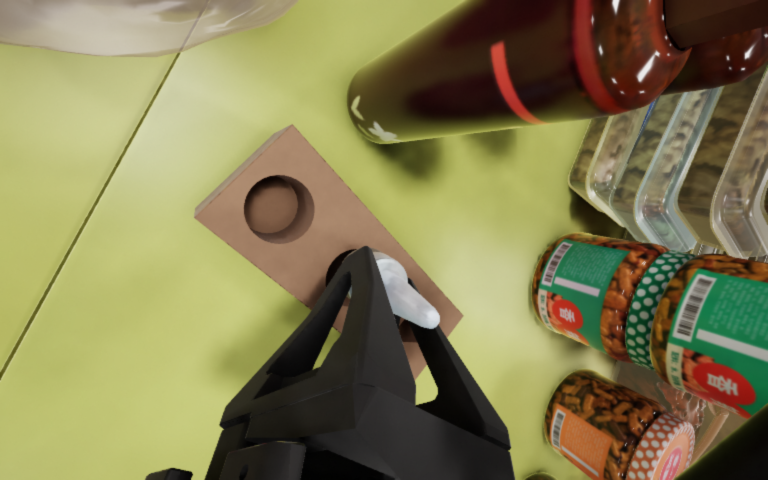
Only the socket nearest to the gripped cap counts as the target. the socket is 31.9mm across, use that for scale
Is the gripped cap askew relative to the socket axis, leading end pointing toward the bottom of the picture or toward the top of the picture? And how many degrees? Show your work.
Leading end at (363, 273)
50 mm back along its center line: (419, 312)
If it were straight, that would be at (420, 308)
The difference has a component of 3.3 px toward the bottom of the picture
At about 2.5 px/mm, that's 3.3 / 2.5 = 1.3 mm
Its rear end leans asin(1.3 / 50) = 1° that way, so its leading end points toward the top of the picture
Answer: up, 1°

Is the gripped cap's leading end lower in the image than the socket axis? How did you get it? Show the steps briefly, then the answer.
Leading end at (363, 273), socket at (353, 278)
Gap along the axis ≈ 11.7 mm
Pushed straight in, it lands at (354, 268)
Its miss has a component of 9.9 px toward the top of the picture
Scale that way ≈ 1.79 px/mm
Offset = 9.9 / 1.79 = 5.5 mm
Answer: no

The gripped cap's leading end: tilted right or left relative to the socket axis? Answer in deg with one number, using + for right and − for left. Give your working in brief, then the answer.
Leading end at (363, 273)
50 mm back along its center line: (419, 312)
If it were straight, that would be at (420, 308)
The difference has a component of 0.5 px left
At about 2.26 px/mm, that's 0.5 / 2.26 = 0.2 mm
Its rear end leans asin(0.2 / 50) = 0° that way
Answer: 0

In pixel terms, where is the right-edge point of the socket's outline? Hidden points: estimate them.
(380, 273)

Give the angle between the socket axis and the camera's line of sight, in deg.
29°

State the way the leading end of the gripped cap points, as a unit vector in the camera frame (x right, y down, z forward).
[-0.47, -0.20, 0.86]
